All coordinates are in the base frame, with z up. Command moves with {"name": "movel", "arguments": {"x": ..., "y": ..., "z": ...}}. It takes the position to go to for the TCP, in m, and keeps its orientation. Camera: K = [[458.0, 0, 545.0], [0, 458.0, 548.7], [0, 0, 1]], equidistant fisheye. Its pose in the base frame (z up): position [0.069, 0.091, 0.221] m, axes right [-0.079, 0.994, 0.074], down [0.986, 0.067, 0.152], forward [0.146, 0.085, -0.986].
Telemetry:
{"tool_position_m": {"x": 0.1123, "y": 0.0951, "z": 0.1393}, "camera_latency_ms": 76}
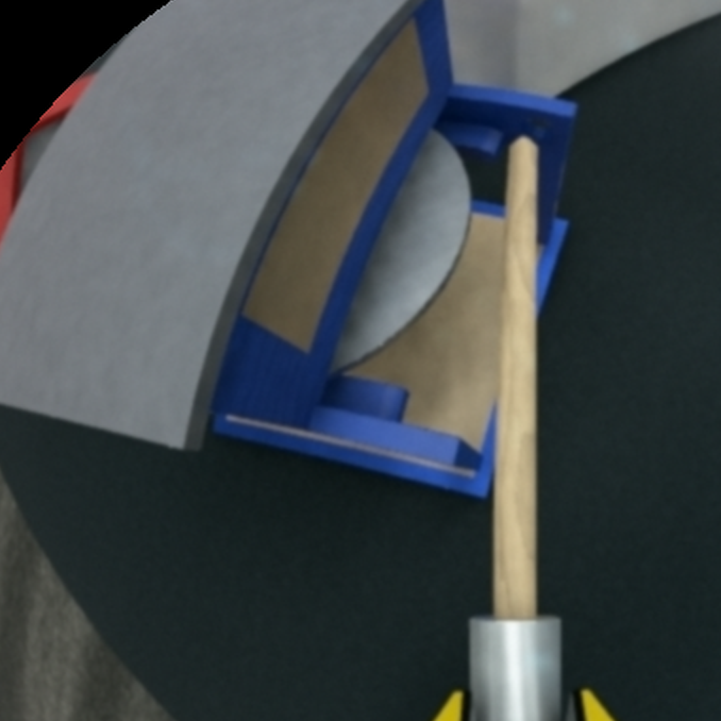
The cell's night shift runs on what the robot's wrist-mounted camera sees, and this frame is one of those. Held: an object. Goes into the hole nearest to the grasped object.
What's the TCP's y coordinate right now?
0.0951

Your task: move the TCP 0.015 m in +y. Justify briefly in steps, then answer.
Now at {"x": 0.1123, "y": 0.0951, "z": 0.1393}
Move by {"x": 0.0000, "y": 0.0150, "z": 0.0000}
x: 0.1123 + 0.0000 = 0.1123
y: 0.0951 + 0.0150 = 0.1101
z: 0.1393 + 0.0000 = 0.1393
Answer: {"name": "movel", "arguments": {"x": 0.1123, "y": 0.1101, "z": 0.1393}}

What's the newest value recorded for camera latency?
76 ms
